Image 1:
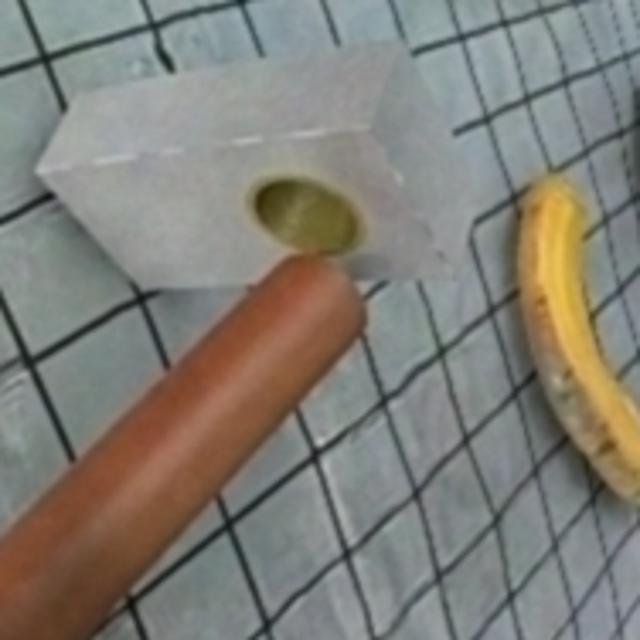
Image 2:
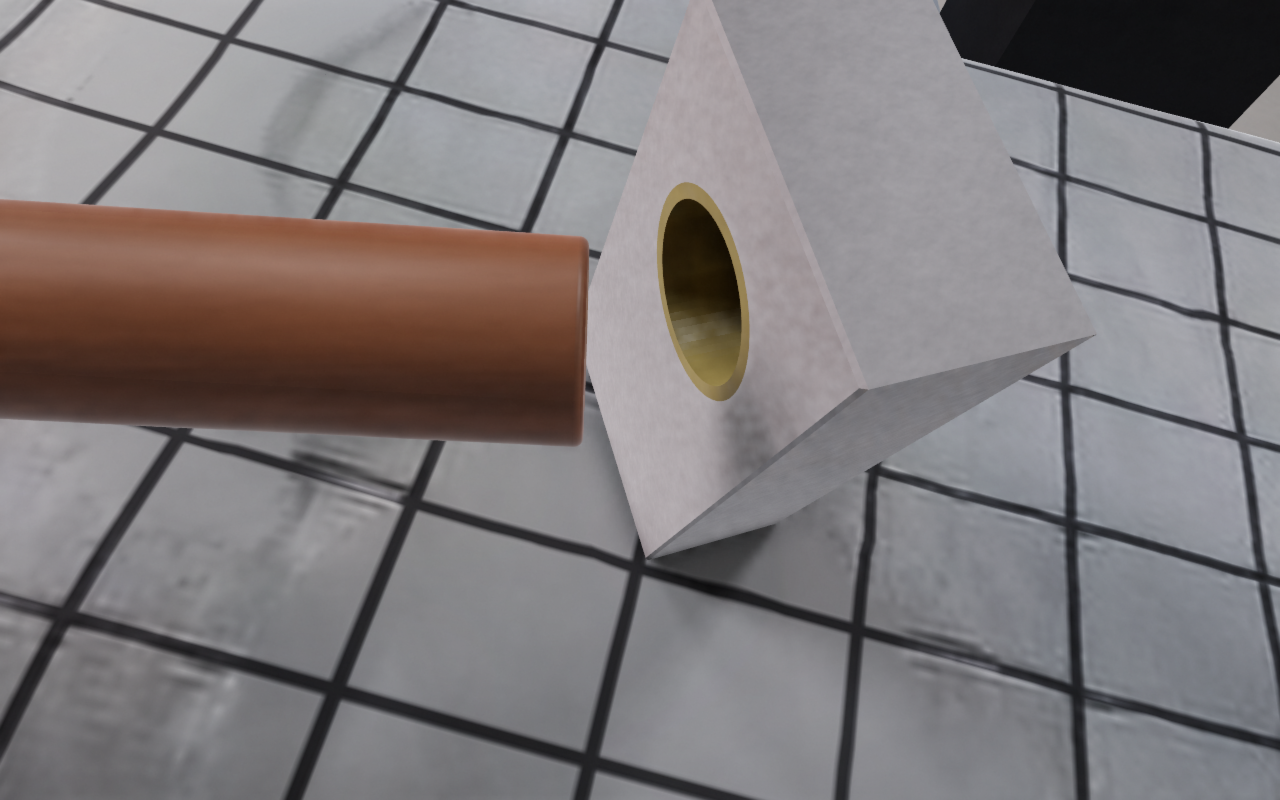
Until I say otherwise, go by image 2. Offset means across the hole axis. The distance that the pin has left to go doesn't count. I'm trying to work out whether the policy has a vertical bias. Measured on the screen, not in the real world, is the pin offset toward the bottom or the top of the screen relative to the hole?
Bottom

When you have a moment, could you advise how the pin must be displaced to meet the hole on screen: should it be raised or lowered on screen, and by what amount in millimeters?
Raised, 3.5 mm

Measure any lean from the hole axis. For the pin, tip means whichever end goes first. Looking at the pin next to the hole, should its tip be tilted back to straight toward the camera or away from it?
Its tip should be tilted back away from the camera.

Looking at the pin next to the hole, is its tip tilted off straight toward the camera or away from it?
Its tip is tilted off toward the camera.

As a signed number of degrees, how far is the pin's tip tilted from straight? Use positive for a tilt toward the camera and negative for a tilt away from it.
+15°

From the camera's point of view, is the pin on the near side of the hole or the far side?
The near side.

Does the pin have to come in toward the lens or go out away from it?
out

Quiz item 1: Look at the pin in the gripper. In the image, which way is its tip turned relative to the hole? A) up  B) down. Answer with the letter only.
B

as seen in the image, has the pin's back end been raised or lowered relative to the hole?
it's been raised.

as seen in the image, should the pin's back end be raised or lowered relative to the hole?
it should be lowered.
